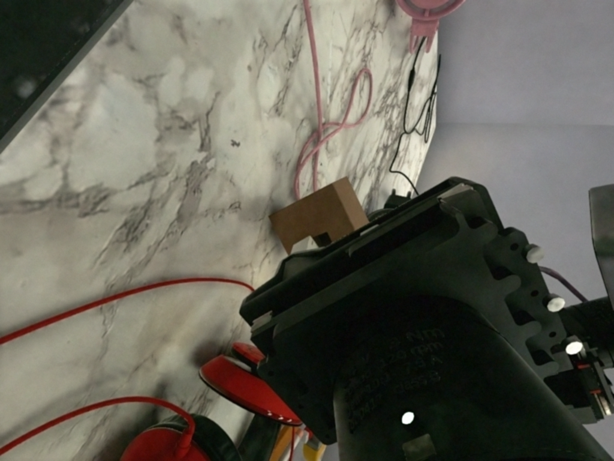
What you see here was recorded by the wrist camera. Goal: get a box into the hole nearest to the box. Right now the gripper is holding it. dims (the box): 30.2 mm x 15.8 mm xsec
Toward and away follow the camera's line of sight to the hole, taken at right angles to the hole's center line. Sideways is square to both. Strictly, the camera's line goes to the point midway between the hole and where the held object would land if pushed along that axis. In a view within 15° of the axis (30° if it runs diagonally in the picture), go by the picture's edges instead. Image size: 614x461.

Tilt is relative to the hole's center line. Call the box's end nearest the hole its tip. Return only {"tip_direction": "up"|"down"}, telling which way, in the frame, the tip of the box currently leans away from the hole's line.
{"tip_direction": "up"}
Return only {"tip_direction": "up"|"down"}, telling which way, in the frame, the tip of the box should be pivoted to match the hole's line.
{"tip_direction": "down"}
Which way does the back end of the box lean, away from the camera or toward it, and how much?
Toward the camera, 17 degrees.
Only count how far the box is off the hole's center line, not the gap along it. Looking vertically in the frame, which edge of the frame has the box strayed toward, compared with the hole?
The top edge
